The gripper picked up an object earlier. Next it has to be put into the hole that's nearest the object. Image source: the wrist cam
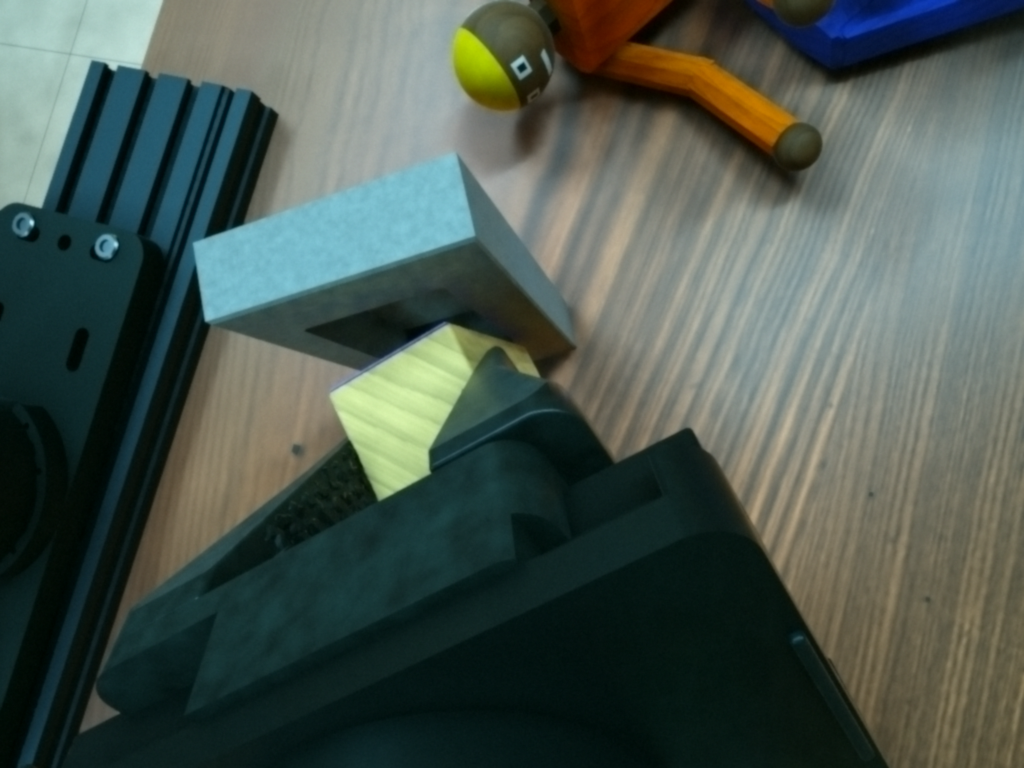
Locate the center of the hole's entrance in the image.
(425, 337)
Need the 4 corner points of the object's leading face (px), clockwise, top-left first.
(324, 391), (447, 318), (524, 344), (433, 394)
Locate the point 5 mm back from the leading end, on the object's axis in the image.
(447, 381)
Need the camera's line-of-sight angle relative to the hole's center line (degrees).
74.8
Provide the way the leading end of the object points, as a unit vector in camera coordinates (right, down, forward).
[-0.45, -0.88, 0.15]
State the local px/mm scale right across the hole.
4.0
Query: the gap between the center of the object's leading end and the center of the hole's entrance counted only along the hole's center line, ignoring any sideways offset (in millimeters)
7.5
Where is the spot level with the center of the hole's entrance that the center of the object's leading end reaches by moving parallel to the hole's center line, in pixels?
(433, 335)
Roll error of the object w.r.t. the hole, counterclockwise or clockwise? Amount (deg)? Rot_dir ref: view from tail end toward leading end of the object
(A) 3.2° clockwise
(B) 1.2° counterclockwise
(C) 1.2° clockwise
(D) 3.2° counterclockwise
D
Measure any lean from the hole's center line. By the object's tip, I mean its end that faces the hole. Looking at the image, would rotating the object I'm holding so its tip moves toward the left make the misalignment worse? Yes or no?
Yes
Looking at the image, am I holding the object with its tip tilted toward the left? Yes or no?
Yes
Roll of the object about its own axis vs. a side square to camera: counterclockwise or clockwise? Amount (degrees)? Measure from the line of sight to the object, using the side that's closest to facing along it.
17.4° counterclockwise
